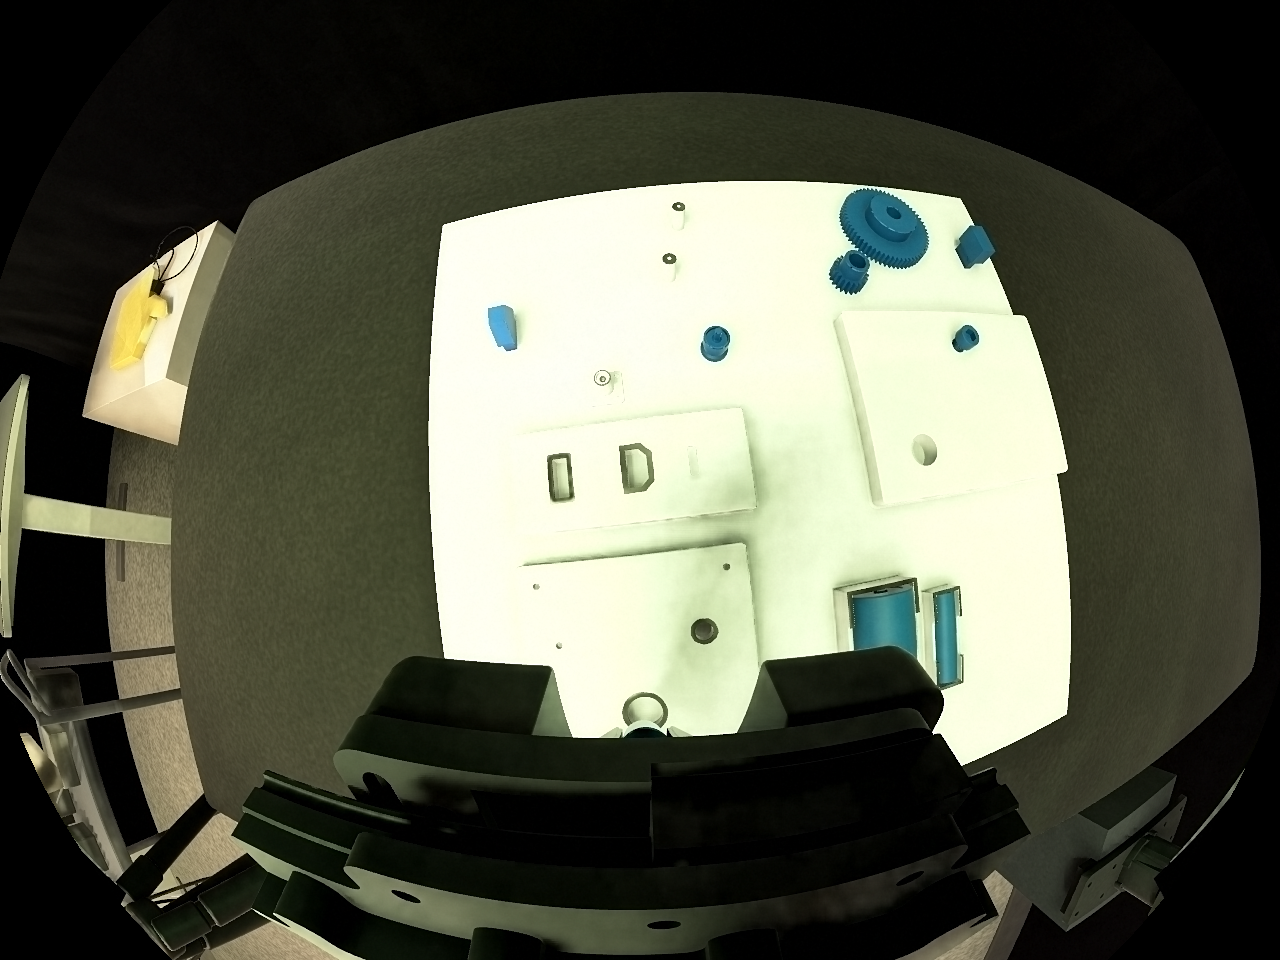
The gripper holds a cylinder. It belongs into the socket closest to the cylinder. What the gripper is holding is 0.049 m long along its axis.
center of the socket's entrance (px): (645, 713)
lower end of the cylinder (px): (643, 739)
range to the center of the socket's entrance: 22.9 cm
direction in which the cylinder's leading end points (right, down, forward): [-0.01, 0.46, 0.89]
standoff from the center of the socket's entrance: 36 mm
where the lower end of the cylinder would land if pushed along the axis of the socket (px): (646, 710)
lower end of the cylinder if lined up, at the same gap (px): (641, 742)

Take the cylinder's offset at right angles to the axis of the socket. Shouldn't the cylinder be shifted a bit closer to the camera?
No

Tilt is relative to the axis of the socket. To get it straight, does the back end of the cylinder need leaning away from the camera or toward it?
Away from the camera

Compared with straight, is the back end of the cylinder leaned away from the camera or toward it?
Toward the camera

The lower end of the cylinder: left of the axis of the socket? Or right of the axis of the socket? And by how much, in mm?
0 mm
